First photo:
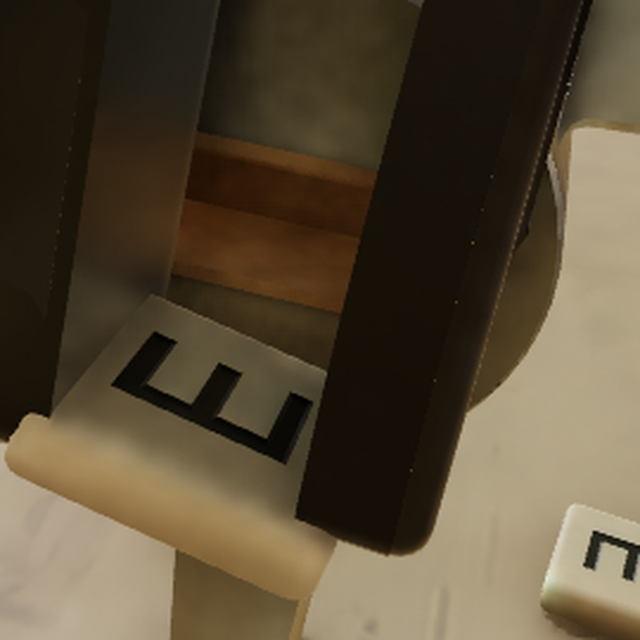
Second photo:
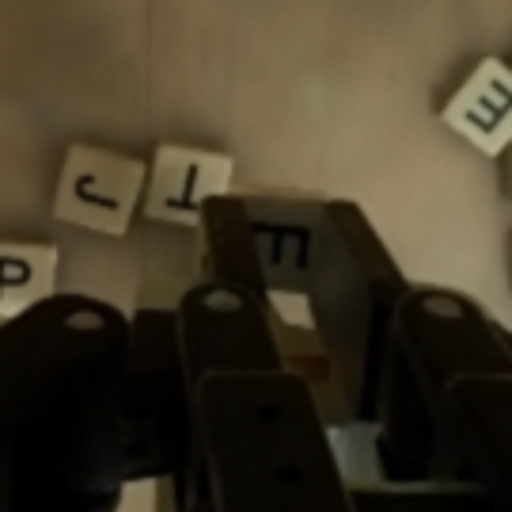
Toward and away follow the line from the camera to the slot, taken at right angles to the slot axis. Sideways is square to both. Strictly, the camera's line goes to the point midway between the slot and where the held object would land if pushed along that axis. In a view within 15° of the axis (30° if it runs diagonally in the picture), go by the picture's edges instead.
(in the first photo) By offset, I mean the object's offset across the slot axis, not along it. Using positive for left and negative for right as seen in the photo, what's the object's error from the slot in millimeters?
-1.8 mm
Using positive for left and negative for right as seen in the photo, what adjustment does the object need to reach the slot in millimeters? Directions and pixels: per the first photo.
+1.8 mm
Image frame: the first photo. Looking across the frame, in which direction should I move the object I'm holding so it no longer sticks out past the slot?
To the left.
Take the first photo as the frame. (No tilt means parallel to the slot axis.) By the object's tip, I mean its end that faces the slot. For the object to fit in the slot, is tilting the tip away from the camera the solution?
No
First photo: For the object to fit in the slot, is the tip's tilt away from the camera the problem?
Yes
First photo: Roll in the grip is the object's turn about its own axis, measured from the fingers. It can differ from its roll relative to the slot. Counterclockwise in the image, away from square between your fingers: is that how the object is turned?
No
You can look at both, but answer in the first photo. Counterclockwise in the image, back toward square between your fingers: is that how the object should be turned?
Yes
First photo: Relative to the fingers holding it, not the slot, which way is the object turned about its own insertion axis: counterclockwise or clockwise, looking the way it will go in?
Clockwise
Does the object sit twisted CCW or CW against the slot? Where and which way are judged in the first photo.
It sits twisted 12° CW.
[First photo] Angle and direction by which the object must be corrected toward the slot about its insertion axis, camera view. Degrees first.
12° counterclockwise
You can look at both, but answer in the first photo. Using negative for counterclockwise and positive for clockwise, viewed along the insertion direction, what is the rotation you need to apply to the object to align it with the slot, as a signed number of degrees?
-12°
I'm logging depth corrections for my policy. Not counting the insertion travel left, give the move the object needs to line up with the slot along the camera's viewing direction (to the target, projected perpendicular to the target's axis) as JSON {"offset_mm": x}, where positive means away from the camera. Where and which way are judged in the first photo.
{"offset_mm": -3.4}
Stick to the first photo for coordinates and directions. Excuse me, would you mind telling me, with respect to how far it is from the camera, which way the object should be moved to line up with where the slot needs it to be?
Nearer the camera
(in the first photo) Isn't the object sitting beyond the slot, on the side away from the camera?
Yes
